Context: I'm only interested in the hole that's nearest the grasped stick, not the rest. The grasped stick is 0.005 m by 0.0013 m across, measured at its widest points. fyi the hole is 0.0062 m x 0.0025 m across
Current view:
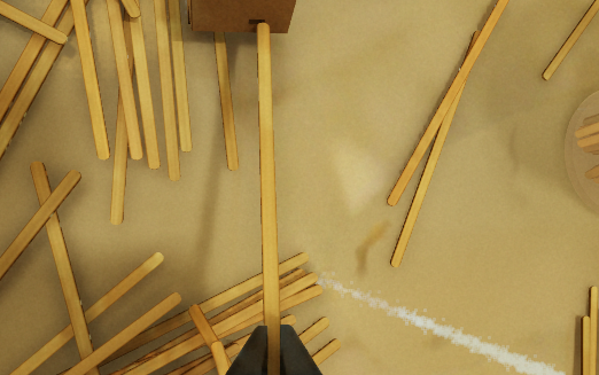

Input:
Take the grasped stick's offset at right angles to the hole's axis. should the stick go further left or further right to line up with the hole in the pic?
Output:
further left
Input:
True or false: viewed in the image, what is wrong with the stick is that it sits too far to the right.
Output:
True
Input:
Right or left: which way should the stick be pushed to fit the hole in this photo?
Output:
It should be pushed to the left.
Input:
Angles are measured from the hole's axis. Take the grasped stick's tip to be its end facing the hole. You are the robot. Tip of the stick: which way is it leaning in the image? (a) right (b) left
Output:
a
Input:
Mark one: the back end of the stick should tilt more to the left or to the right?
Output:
right
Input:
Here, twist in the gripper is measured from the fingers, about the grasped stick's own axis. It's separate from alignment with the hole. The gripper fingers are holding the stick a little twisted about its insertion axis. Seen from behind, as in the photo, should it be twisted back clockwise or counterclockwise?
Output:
Counterclockwise
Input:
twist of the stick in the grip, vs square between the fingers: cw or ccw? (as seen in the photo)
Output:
cw
